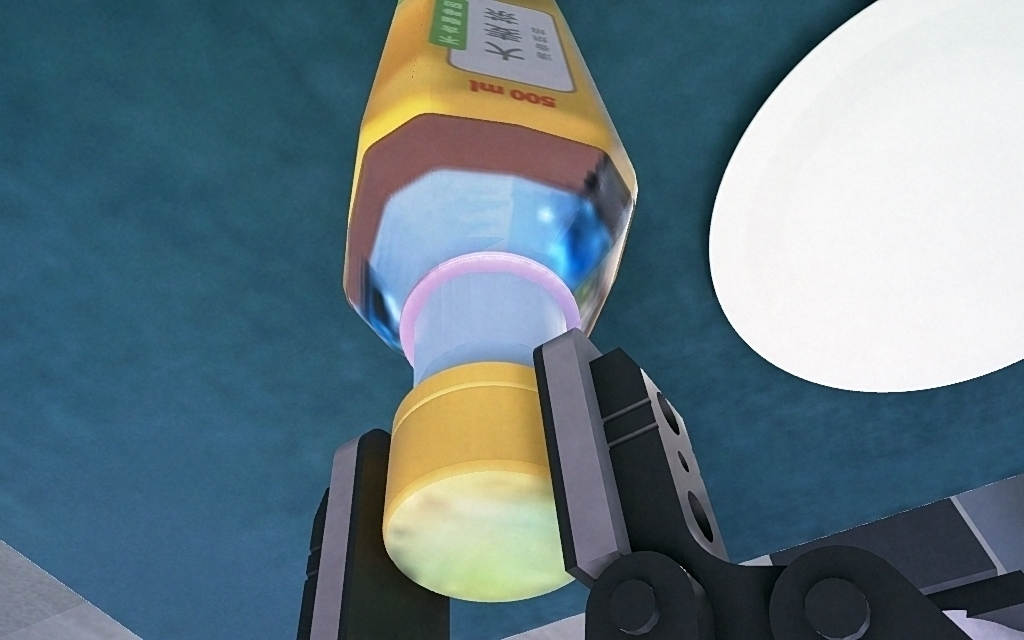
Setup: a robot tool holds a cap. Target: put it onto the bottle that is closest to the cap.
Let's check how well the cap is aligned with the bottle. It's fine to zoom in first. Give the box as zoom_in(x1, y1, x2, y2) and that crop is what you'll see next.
zoom_in(380, 290, 720, 630)
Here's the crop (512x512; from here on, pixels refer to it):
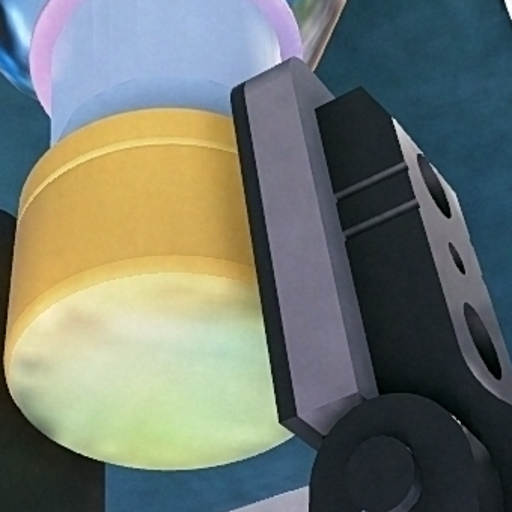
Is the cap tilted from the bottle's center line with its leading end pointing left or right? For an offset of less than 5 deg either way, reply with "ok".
ok
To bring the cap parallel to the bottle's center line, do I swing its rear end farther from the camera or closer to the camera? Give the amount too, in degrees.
2 deg closer
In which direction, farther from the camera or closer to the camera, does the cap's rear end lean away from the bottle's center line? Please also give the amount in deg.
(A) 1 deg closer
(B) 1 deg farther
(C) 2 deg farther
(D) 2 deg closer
C
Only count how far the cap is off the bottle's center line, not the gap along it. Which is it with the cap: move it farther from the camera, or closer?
Move it closer to the camera, 2 mm.
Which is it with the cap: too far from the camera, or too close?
Too far from the camera, 2 mm.
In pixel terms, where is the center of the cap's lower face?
(168, 217)
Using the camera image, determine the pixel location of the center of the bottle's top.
(171, 171)
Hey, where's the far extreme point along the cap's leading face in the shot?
(171, 312)
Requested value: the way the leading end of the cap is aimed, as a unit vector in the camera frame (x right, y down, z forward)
[-0.02, -0.62, 0.79]
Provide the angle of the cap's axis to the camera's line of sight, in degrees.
47
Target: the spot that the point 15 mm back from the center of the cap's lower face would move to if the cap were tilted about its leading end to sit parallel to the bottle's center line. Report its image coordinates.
(171, 326)
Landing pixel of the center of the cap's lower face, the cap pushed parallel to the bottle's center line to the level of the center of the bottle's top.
(168, 185)
